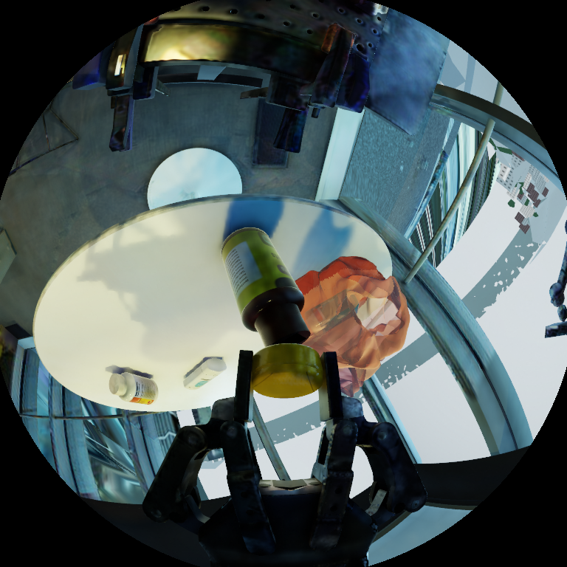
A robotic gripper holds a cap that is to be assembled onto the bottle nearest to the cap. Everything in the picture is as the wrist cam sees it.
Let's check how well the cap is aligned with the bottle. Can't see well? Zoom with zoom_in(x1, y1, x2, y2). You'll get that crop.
zoom_in(170, 280, 330, 440)
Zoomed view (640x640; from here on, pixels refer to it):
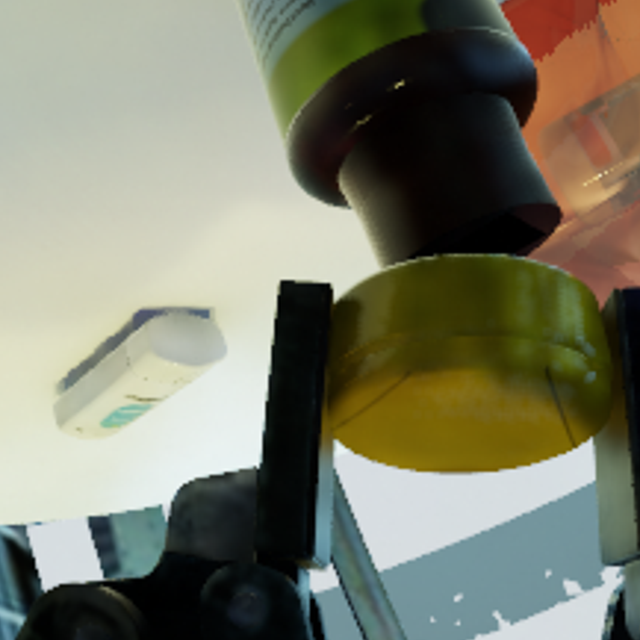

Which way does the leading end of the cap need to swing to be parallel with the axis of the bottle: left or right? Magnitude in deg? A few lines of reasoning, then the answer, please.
Leading end at [464, 330]
10 mm back along its center line: [467, 390]
If it were straight, that would be at [492, 390]
The difference has a component of 22.0 px left
At about 7.07 px/mm, that's 22.0 / 7.07 = 3.1 mm
Its tail end leans asin(3.1 / 10) = 18° that way, so its leading end points right
Answer: 18° left

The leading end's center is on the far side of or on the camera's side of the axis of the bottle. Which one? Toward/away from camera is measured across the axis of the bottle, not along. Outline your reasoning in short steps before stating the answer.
Leading end at [464, 330], bottle at [476, 254]
Gap along the axis ≈ 15.3 mm
Pushed straight on, it lands at [424, 242]
Its miss has a component of 31.9 px towards the camera
Scale that way ≈ 2.01 px/mm
Offset = 31.9 / 2.01 = 15.9 mm
Answer: camera's side

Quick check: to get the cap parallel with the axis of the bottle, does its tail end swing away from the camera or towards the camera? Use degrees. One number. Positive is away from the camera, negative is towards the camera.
18

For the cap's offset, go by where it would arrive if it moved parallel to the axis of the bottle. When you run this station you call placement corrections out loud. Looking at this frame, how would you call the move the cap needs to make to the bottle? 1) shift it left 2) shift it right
2

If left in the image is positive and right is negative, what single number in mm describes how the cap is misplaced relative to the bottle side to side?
+6.8 mm
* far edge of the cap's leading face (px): [481, 387]
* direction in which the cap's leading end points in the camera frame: [-0.03, -0.62, 0.79]
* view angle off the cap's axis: 60°
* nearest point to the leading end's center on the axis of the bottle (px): [514, 332]
